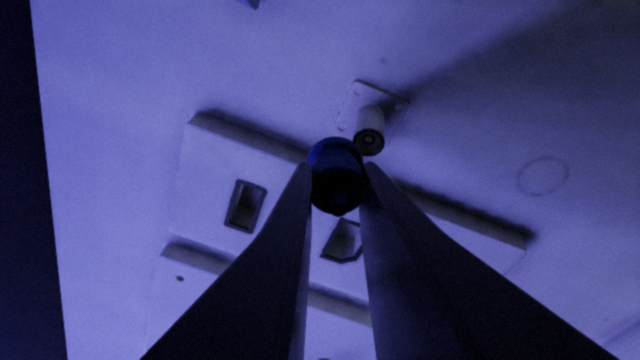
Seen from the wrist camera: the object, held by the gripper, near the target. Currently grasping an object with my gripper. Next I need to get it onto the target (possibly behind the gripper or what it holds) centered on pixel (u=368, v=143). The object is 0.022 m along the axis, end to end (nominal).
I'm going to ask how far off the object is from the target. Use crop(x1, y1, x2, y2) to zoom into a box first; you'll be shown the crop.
crop(260, 70, 410, 220)
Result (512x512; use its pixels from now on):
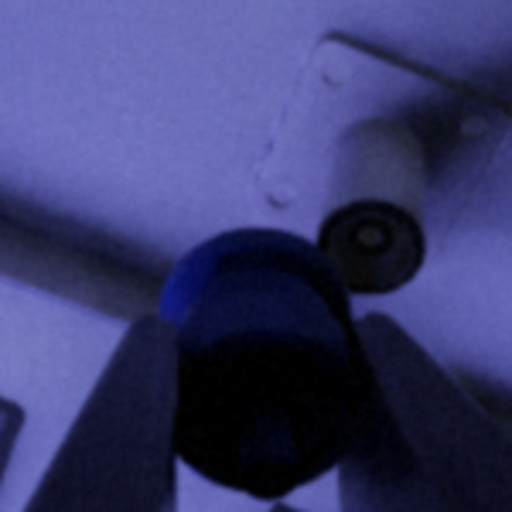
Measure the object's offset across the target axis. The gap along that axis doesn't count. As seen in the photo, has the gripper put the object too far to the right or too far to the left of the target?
It has put it too far to the left.
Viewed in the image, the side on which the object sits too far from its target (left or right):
Left
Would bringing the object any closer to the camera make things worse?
No
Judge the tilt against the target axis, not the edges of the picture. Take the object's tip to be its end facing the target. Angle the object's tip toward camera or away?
toward
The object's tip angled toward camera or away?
away
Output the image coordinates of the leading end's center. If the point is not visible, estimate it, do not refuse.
(254, 309)
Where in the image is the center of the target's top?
(370, 251)
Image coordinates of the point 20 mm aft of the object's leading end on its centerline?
(272, 465)
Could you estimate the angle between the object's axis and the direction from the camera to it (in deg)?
30°
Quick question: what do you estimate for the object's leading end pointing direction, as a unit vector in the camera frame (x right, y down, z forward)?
[-0.03, -0.54, 0.84]
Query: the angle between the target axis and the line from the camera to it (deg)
30°
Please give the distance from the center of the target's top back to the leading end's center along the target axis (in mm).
3 mm
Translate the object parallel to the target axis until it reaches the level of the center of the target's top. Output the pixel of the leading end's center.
(258, 285)
